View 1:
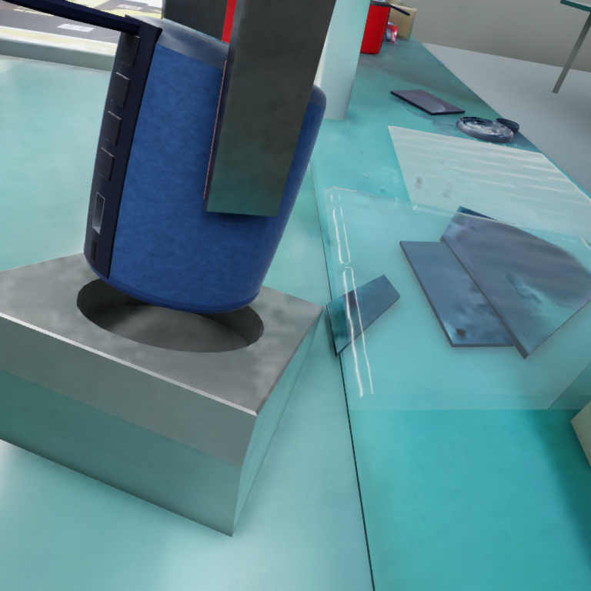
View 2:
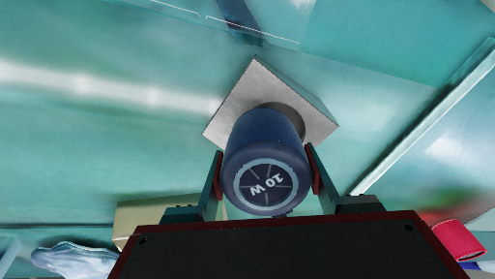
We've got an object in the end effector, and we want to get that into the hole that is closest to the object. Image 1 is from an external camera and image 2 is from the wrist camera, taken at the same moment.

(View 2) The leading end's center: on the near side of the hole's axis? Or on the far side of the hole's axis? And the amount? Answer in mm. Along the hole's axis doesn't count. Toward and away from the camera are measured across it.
2 mm to the far side
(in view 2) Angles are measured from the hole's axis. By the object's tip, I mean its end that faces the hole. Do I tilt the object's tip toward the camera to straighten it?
Yes.
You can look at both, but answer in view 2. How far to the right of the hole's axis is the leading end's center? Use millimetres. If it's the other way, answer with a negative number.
-11
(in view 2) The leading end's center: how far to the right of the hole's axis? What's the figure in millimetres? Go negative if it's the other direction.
-11
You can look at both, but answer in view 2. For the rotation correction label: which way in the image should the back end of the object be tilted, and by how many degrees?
Left, 8°
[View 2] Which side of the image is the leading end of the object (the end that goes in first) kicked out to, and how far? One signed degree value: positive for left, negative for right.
8°
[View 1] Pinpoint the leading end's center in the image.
(176, 267)
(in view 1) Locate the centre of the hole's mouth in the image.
(175, 307)
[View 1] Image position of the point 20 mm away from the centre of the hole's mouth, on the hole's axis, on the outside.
(185, 263)
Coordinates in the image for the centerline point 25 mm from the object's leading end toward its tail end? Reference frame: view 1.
(190, 214)
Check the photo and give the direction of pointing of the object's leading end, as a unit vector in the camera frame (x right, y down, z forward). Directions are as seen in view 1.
[-0.34, 0.85, 0.40]
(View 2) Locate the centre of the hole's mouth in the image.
(273, 132)
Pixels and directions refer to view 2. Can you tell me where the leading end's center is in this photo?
(262, 137)
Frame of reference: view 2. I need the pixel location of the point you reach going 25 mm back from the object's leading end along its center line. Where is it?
(263, 147)
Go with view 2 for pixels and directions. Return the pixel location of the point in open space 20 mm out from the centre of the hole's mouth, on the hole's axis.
(272, 139)
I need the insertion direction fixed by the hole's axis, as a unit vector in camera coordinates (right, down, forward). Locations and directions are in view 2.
[0.18, -0.45, 0.87]
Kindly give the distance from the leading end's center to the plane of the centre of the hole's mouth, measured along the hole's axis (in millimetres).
14
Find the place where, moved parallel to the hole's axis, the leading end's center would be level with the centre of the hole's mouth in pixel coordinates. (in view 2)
(264, 132)
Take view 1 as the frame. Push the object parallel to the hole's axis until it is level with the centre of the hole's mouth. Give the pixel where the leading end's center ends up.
(170, 297)
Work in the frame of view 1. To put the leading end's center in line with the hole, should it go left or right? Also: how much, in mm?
3 mm right
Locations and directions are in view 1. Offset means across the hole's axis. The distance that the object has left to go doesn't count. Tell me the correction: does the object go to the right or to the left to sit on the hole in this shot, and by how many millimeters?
To the right, 3 millimeters
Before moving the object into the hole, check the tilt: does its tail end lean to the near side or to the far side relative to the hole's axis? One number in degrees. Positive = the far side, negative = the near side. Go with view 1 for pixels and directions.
-8
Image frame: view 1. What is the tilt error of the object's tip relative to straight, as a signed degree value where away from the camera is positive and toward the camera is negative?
+8°
